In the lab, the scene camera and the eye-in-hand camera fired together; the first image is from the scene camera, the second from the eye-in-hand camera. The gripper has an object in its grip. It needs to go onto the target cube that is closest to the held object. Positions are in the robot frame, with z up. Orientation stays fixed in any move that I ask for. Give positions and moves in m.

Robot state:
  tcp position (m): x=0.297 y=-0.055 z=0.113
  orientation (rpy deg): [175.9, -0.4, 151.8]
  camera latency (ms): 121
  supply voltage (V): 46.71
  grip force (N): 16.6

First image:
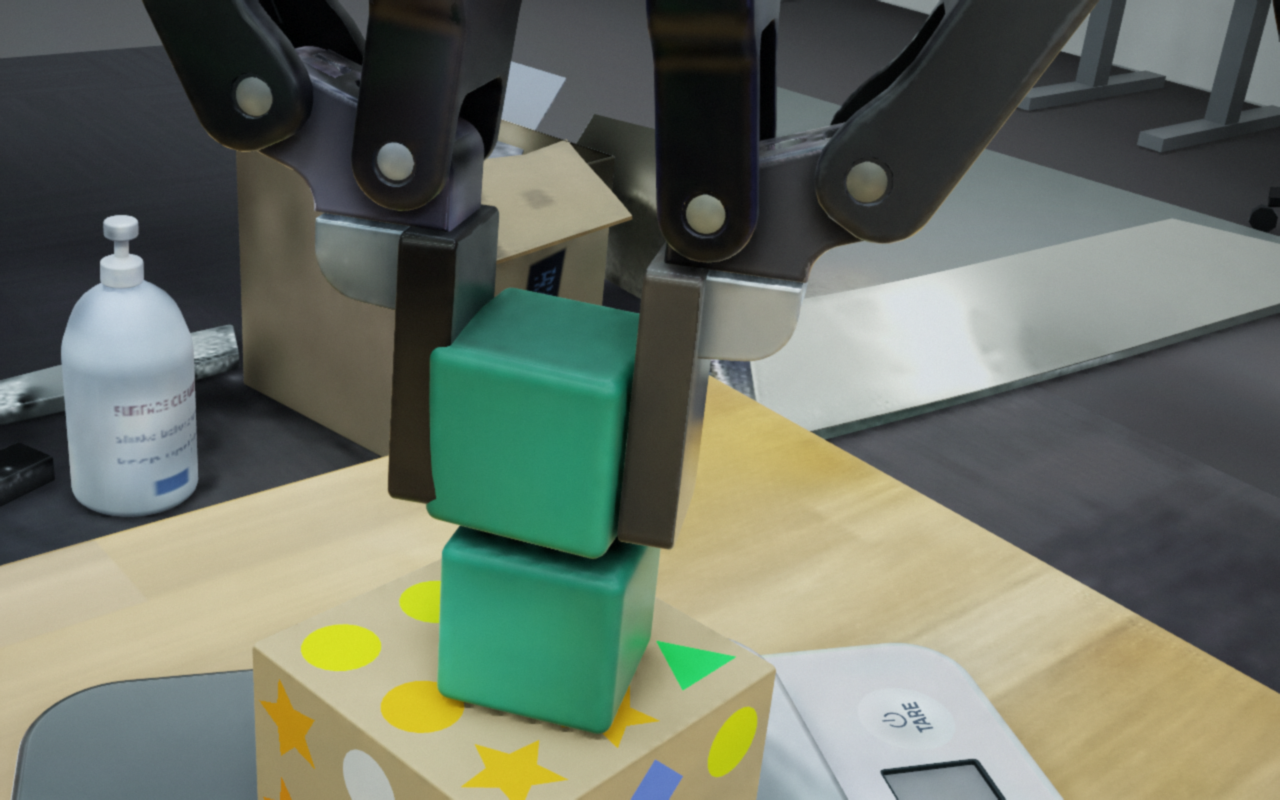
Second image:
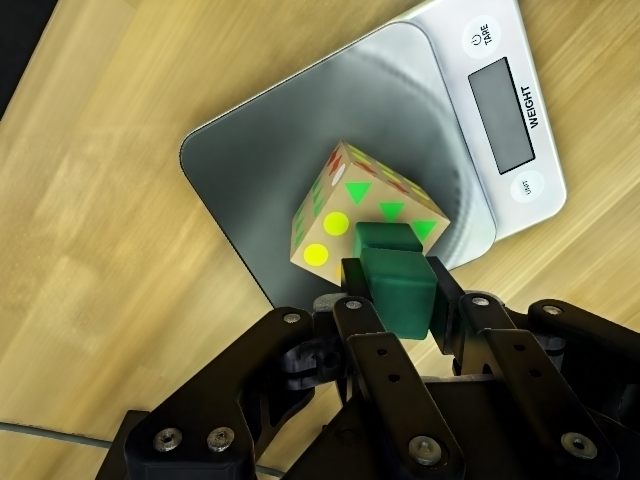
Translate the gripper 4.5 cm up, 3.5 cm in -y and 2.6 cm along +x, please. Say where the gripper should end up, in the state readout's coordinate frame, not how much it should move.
x=0.323 y=-0.090 z=0.158
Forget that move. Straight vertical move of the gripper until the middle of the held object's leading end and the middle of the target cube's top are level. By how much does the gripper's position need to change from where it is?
x=0.000 y=0.000 z=-0.003
